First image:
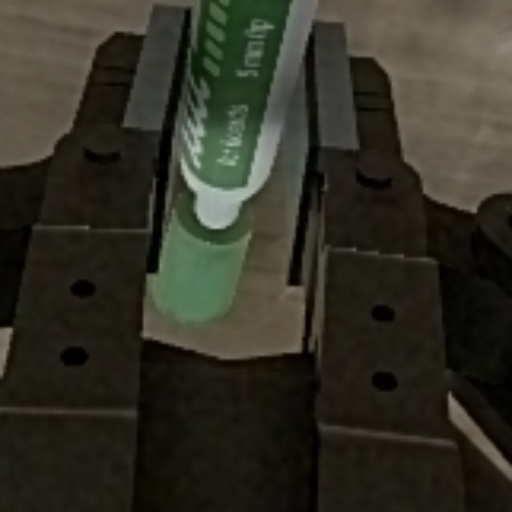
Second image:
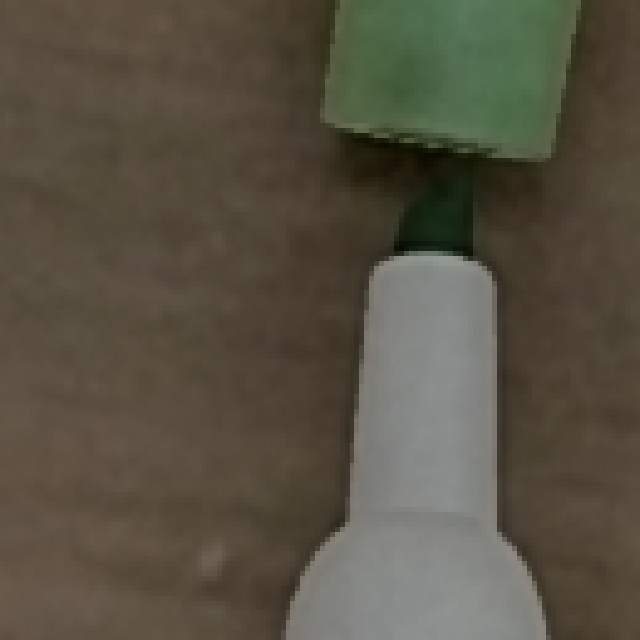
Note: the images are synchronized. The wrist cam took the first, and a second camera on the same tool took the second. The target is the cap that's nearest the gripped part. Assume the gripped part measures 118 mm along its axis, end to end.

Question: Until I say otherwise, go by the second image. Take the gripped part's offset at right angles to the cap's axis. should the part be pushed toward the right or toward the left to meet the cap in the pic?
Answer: toward the left

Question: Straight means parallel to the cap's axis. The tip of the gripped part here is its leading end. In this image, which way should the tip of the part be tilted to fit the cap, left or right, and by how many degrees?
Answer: Right, 6.4 degrees

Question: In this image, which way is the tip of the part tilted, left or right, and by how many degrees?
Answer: Left, 6.4 degrees

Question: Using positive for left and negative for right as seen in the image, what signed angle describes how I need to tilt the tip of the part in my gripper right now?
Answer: -6.4°

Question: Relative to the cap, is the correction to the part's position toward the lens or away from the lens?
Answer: Away from the lens

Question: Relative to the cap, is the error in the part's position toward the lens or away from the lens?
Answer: Toward the lens

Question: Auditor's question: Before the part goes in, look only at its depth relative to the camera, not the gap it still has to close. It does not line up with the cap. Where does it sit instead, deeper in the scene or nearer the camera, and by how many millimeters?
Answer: Nearer the camera, 5.3 mm

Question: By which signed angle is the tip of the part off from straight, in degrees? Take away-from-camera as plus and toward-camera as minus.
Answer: +20.4°

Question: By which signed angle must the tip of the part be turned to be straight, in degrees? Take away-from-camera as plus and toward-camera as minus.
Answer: -20.4°

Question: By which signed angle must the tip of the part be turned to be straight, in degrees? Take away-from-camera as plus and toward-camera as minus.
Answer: -20.4°
